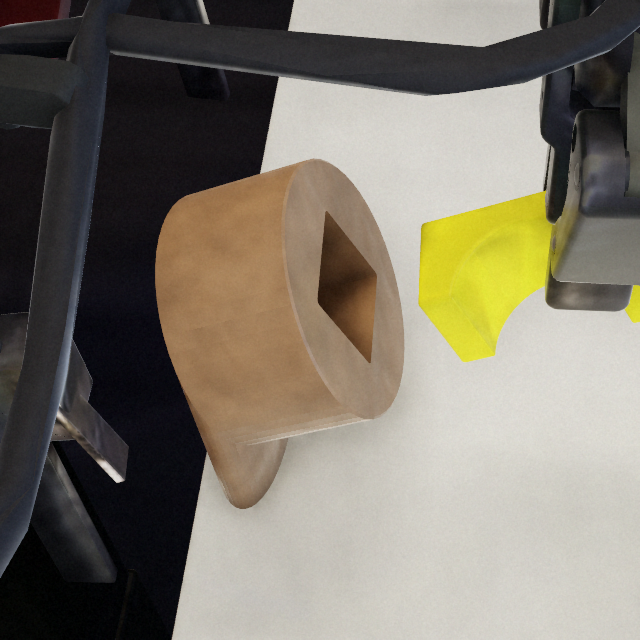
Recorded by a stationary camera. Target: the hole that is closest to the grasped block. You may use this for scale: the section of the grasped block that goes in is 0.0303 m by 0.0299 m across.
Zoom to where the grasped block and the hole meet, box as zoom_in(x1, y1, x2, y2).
zoom_in(250, 150, 620, 520)
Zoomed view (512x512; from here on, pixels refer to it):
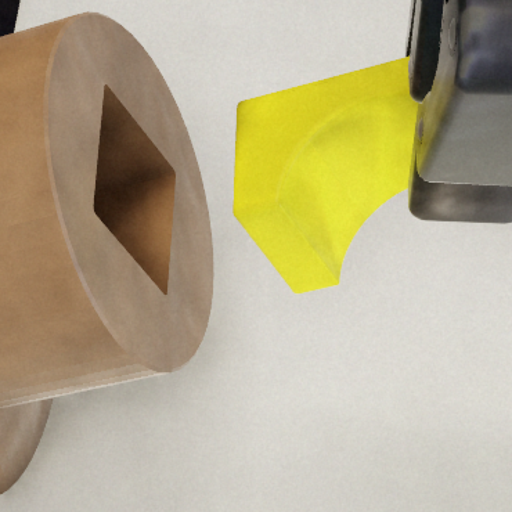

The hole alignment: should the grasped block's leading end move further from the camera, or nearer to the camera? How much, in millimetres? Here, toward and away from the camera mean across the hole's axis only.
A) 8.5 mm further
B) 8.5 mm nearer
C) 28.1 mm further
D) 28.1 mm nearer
B

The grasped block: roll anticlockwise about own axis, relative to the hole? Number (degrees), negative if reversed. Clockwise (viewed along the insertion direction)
-1

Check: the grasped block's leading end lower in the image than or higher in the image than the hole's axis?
Lower

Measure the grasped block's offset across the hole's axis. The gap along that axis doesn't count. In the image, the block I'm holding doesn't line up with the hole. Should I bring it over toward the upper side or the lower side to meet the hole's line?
upper

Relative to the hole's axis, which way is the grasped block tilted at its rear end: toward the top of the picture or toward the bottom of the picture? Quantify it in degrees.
1 deg up

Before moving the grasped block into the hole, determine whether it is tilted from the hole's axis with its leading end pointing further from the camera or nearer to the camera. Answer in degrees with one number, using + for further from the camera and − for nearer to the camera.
0
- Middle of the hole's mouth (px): (136, 190)
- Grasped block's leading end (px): (264, 199)
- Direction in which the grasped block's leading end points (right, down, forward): [-0.88, 0.23, 0.42]
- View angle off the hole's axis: 67 deg
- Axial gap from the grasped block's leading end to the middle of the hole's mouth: 23.3 mm
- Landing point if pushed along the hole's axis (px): (161, 224)
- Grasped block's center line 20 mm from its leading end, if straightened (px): (356, 176)
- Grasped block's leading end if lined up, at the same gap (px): (240, 164)
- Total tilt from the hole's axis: 1 deg
